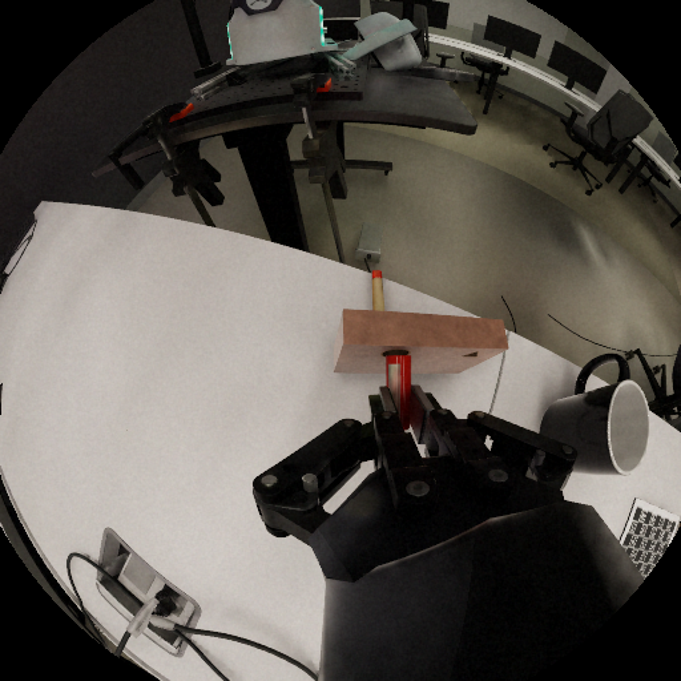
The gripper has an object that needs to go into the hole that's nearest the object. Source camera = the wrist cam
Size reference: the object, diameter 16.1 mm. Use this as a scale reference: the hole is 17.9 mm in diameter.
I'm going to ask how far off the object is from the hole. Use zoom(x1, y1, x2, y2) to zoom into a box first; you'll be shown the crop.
zoom(320, 290, 460, 430)
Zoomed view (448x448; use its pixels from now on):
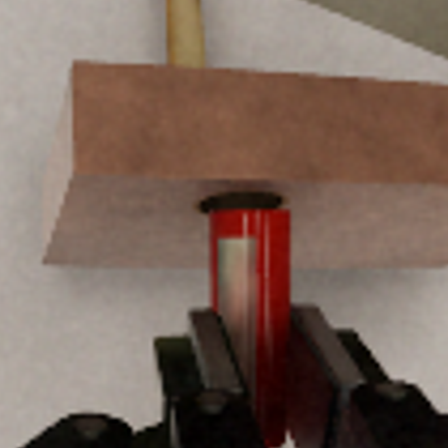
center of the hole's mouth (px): (240, 204)
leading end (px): (249, 210)
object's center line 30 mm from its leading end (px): (250, 364)
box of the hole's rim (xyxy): [197, 191, 283, 216]
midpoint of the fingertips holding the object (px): (246, 350)
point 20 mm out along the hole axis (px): (246, 299)
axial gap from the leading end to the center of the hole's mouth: 4 mm
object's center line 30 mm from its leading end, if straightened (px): (257, 365)
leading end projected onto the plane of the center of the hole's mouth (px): (247, 189)
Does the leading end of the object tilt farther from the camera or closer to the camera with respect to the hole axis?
closer
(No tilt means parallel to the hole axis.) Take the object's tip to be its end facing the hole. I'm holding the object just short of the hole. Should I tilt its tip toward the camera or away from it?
Away from the camera.
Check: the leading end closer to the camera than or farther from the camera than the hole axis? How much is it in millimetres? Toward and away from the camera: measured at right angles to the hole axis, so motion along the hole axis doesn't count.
Hard to tell from this view: probably between 19 mm closer and 6 mm closer. I'd look again from closer, or from another side.
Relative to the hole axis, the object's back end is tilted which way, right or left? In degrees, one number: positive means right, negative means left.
-3
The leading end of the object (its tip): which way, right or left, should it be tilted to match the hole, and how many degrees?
Left, 3°
